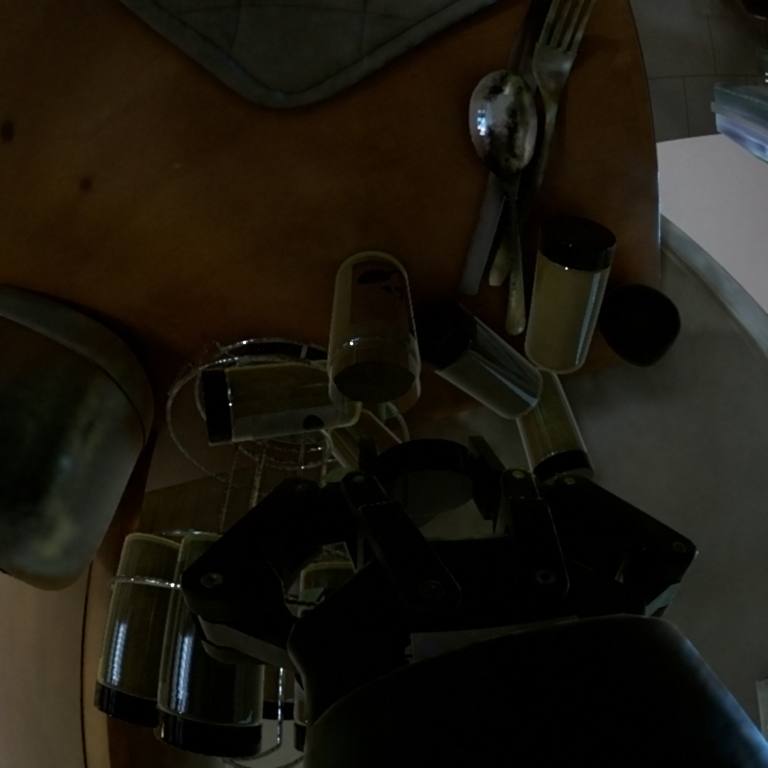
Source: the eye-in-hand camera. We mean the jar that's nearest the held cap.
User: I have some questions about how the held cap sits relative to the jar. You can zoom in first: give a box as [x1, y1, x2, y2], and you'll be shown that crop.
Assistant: [240, 270, 520, 550]
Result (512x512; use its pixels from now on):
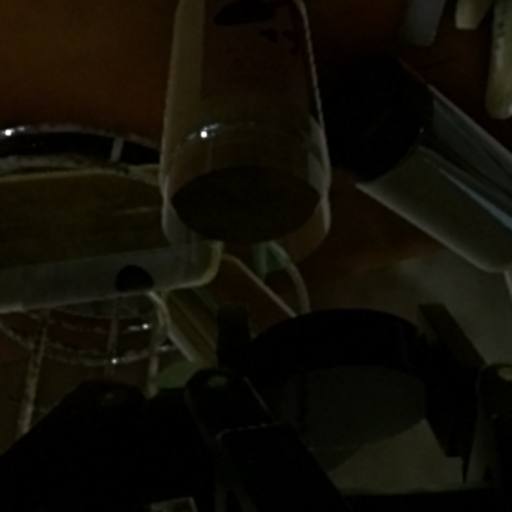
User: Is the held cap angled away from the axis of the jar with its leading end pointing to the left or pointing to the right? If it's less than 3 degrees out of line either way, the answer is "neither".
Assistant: neither
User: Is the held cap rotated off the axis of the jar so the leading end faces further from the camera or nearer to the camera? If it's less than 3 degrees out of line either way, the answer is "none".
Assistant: none
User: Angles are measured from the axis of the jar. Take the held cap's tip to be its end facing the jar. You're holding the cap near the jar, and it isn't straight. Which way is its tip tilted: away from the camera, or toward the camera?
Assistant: away
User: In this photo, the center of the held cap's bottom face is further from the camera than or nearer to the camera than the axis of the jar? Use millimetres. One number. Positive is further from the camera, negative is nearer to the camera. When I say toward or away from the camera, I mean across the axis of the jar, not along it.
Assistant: +18.5
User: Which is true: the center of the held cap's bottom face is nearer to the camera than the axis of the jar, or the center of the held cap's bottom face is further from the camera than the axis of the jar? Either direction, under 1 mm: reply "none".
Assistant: further
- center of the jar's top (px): (245, 197)
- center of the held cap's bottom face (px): (336, 360)
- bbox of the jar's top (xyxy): [170, 141, 320, 244]
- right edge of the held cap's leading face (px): (428, 353)
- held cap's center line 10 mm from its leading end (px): (339, 398)
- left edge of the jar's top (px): (170, 203)
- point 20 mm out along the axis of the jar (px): (247, 261)
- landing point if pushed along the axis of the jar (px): (322, 238)
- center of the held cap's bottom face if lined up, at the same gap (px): (249, 325)
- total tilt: 2 degrees
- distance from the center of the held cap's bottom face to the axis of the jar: 26.3 mm
